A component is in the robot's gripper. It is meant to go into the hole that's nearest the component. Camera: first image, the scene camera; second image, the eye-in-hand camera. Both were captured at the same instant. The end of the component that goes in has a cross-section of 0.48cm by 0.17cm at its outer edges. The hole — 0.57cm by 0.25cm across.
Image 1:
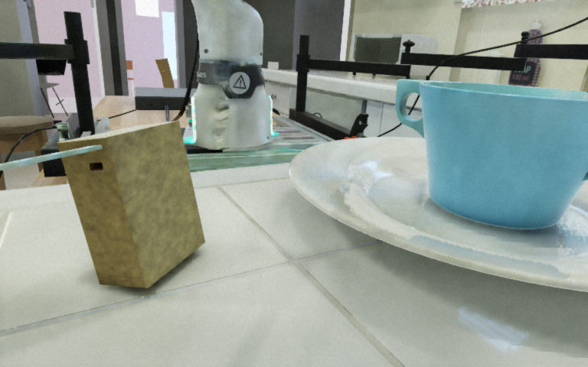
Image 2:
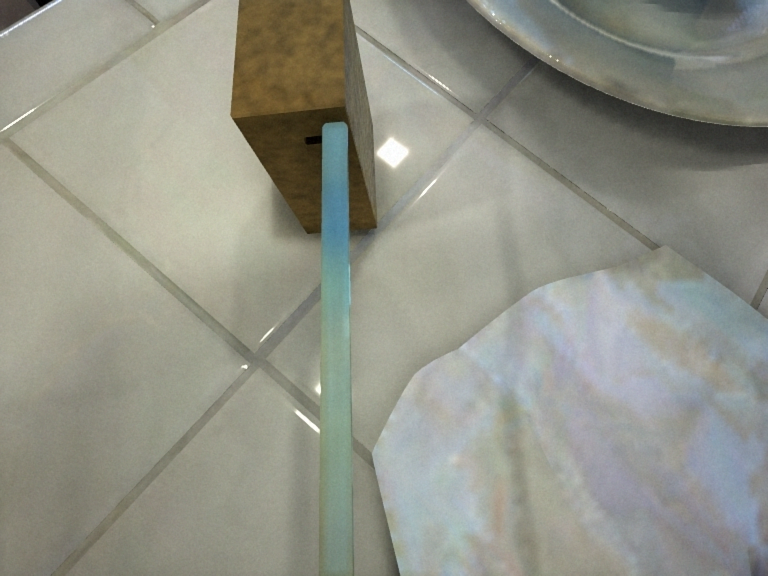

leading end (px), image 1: (97, 147)
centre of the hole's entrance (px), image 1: (96, 166)
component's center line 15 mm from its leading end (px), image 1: (53, 157)
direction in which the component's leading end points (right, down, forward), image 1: [0.34, -0.28, 0.90]
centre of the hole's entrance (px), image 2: (317, 139)
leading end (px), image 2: (335, 124)
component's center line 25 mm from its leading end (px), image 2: (335, 245)
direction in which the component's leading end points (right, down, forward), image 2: [-0.04, -0.95, 0.31]
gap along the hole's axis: 1.9 mm
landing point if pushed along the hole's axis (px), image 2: (334, 116)
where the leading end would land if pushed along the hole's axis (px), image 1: (102, 145)
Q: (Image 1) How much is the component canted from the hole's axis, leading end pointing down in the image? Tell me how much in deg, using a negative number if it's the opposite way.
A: 1
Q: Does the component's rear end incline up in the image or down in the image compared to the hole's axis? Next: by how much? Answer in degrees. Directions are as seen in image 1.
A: 1° up
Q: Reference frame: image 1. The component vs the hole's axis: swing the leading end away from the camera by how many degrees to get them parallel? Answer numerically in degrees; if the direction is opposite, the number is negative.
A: 0
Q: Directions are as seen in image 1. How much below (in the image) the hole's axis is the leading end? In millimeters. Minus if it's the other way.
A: -5.7
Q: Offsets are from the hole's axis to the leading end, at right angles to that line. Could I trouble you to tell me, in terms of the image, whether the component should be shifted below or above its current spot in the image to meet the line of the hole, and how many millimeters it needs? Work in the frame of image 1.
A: Below, 5.7 mm
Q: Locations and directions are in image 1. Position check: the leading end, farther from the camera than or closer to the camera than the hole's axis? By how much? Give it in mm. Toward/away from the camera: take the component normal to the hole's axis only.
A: 5.8 mm closer
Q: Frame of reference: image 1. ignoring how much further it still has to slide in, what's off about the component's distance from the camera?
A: it's too close
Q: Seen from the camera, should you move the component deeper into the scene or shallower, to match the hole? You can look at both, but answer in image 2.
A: Deeper
